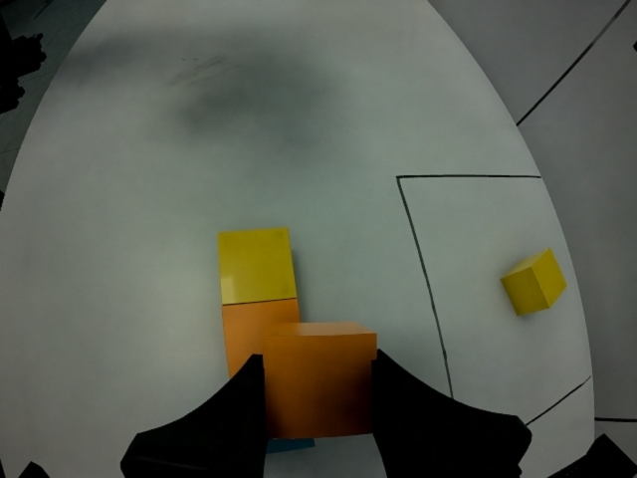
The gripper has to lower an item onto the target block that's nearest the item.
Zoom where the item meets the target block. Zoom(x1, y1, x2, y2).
zoom(190, 198, 470, 478)
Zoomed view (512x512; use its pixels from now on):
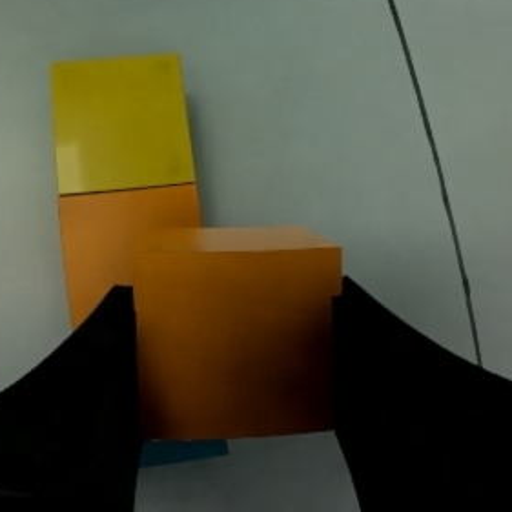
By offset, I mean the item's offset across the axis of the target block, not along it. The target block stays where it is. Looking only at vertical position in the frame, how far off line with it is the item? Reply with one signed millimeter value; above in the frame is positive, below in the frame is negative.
-10.5 mm
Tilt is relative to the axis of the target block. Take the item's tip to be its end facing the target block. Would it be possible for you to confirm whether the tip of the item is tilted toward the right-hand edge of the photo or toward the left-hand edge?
It is tilted toward the right-hand edge.
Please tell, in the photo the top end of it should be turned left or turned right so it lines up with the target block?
right
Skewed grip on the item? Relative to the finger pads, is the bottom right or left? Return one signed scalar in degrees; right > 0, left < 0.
-2
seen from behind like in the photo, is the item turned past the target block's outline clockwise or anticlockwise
clockwise
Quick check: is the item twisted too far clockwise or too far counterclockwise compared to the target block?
clockwise
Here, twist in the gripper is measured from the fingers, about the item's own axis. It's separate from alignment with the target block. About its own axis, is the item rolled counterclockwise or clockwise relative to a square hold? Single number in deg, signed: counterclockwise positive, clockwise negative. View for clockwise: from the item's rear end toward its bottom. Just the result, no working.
0
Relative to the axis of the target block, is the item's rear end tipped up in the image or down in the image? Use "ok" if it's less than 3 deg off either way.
Down
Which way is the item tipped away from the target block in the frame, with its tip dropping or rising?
rising
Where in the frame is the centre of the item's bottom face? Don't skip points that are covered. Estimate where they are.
[225, 301]
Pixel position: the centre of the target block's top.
[135, 260]
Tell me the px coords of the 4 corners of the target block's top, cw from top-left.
[56, 195], [197, 182], [218, 322], [72, 339]
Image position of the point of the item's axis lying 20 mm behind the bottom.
[231, 322]
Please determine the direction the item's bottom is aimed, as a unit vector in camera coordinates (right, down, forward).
[-0.08, 0.17, 0.98]
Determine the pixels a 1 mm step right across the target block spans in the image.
3.6
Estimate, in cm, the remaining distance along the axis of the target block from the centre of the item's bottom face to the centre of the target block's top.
Hard to tell from nearly end-on: probably 0.00 to 1.60 cm. A side view would help.
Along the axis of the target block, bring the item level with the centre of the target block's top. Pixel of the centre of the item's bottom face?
[219, 299]
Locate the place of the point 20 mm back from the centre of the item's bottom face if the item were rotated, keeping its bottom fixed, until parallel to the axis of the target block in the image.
[241, 306]
